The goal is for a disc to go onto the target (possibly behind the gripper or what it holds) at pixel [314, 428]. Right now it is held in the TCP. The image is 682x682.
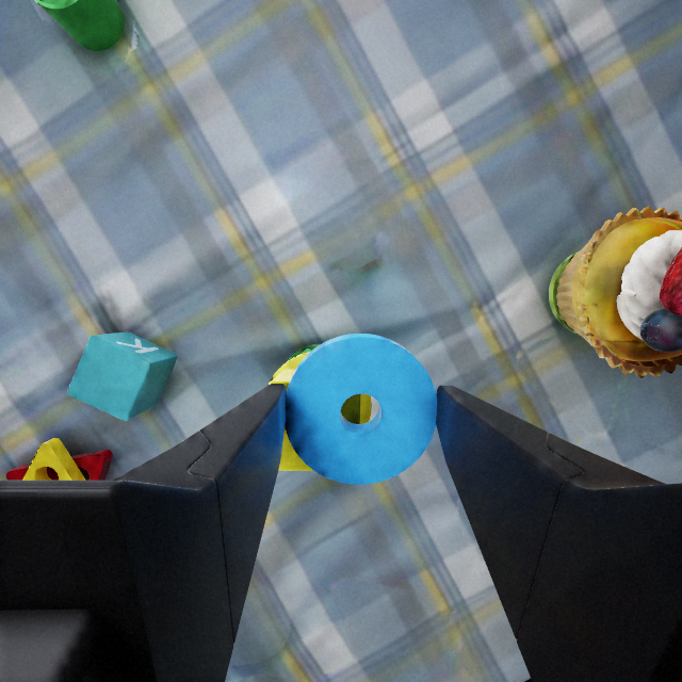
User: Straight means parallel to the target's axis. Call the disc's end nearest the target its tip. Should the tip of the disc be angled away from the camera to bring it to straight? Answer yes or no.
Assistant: yes

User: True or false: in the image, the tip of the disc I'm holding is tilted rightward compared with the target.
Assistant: False

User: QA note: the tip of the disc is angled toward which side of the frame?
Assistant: Left

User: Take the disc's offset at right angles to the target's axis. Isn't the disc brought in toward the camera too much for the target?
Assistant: Yes

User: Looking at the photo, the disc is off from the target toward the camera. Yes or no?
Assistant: Yes

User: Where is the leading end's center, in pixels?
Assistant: (359, 404)

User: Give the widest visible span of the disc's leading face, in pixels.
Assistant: 146

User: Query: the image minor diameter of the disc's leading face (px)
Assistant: 138

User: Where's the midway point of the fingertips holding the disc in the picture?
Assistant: (356, 402)

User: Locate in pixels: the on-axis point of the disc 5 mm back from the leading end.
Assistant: (360, 410)

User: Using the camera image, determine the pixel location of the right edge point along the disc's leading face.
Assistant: (430, 410)

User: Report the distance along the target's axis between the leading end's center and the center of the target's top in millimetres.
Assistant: 8.7 mm

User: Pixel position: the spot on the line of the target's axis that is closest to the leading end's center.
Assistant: (312, 436)

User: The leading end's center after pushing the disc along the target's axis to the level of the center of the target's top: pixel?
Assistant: (358, 398)

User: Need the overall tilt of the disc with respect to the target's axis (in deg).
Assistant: 6
